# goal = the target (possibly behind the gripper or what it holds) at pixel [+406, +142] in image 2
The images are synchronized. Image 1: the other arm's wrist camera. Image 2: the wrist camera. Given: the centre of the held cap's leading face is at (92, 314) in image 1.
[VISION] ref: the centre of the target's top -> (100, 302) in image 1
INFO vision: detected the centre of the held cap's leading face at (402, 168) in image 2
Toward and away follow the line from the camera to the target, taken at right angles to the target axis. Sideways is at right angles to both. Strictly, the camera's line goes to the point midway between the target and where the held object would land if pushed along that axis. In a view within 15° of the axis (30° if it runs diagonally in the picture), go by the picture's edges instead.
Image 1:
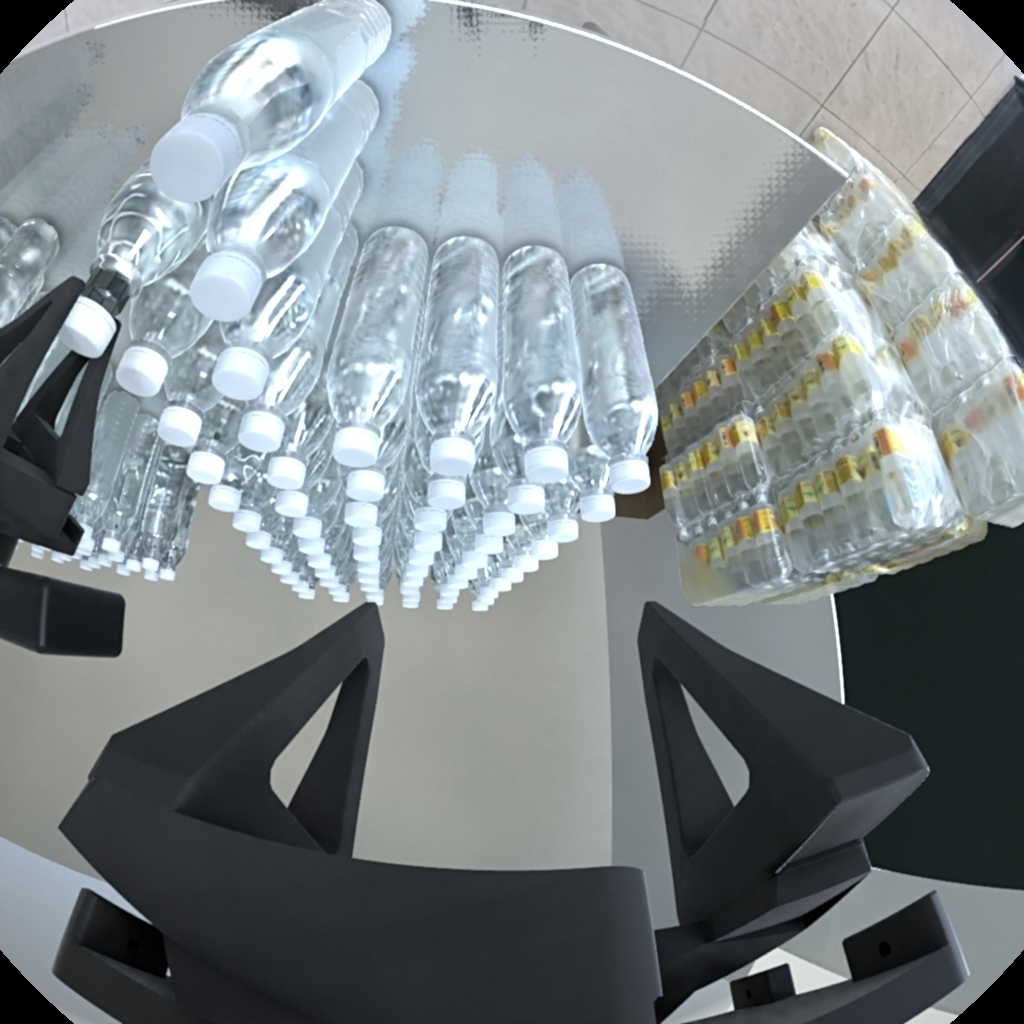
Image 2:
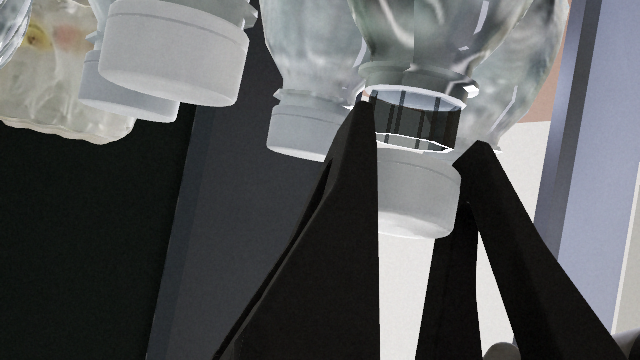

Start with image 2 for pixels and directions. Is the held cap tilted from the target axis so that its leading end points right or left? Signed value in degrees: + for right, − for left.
0
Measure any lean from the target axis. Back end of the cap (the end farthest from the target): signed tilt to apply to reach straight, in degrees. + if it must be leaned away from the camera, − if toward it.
12°
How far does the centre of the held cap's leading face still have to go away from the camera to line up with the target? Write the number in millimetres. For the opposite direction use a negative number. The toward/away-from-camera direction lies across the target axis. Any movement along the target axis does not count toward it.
1.6
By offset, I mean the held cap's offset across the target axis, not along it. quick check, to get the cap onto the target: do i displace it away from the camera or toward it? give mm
away from the camera, 1.6 mm
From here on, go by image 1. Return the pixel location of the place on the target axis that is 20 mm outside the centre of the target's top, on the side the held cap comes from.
(80, 337)
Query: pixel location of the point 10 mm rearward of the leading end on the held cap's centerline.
(80, 333)
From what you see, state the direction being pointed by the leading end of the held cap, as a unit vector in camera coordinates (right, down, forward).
[0.19, -0.93, 0.30]
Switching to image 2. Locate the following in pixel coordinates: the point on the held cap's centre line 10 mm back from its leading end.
(395, 207)
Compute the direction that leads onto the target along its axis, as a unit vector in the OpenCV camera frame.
[0.19, -0.98, 0.05]
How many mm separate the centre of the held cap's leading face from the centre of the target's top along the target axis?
6.6 mm
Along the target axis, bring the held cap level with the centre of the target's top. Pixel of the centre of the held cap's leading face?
(407, 142)
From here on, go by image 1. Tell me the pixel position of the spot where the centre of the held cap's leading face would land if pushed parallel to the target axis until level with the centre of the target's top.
(98, 303)
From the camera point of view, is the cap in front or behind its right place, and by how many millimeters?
Behind, 1.6 mm
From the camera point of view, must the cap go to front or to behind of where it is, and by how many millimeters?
To front, 1.6 mm
